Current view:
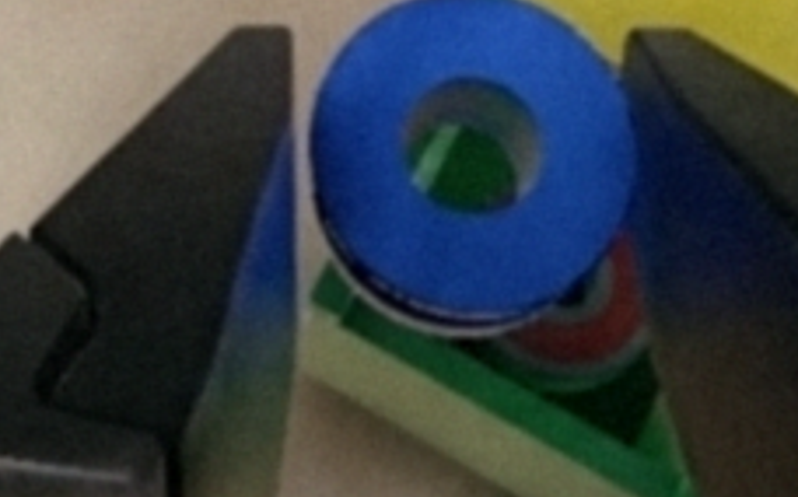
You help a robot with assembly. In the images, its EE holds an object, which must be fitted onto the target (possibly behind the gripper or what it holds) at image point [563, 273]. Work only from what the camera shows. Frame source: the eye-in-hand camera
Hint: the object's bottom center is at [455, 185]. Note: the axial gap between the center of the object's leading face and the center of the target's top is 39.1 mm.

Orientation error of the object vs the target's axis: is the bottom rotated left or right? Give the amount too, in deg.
2 degrees right

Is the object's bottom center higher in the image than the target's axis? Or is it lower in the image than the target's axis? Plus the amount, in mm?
2.0 mm lower

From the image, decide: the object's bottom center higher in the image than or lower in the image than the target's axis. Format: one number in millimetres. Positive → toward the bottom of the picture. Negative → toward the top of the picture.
+2.0
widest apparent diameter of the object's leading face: 299 px
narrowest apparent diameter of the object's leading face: 284 px
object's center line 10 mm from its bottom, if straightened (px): [471, 144]

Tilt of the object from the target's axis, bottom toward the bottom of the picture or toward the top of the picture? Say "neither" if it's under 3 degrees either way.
up

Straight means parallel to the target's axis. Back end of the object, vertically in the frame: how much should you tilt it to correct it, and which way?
5°, up
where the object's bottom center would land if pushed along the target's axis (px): [413, 296]
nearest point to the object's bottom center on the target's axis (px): [653, 154]
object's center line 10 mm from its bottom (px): [467, 157]
